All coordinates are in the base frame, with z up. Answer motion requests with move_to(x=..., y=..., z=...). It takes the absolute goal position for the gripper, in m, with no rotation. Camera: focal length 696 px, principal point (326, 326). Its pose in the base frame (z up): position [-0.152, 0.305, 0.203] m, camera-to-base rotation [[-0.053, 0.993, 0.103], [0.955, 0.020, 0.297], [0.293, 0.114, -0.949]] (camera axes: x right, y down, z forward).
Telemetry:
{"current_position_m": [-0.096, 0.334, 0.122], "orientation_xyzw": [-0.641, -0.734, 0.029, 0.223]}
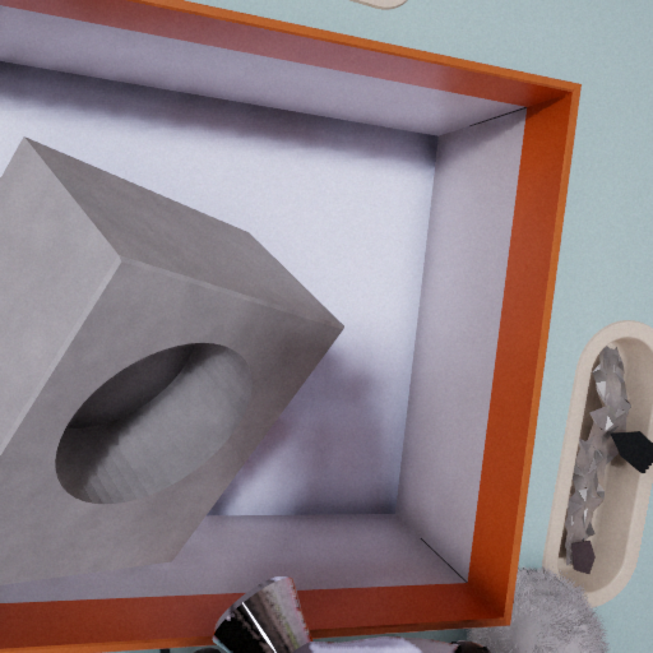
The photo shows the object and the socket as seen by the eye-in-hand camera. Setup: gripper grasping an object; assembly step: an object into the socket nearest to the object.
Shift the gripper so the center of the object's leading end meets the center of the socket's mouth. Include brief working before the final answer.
Now at [-0.096, 0.334, 0.122]
Move by [-0.017, -0.010, -0.030]
x: -0.096 - 0.017 = -0.113
y: 0.334 - 0.010 = 0.324
z: 0.122 - 0.030 = 0.092
So: move_to(x=-0.113, y=0.324, z=0.092)
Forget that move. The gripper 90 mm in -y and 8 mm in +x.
move_to(x=-0.088, y=0.244, z=0.122)
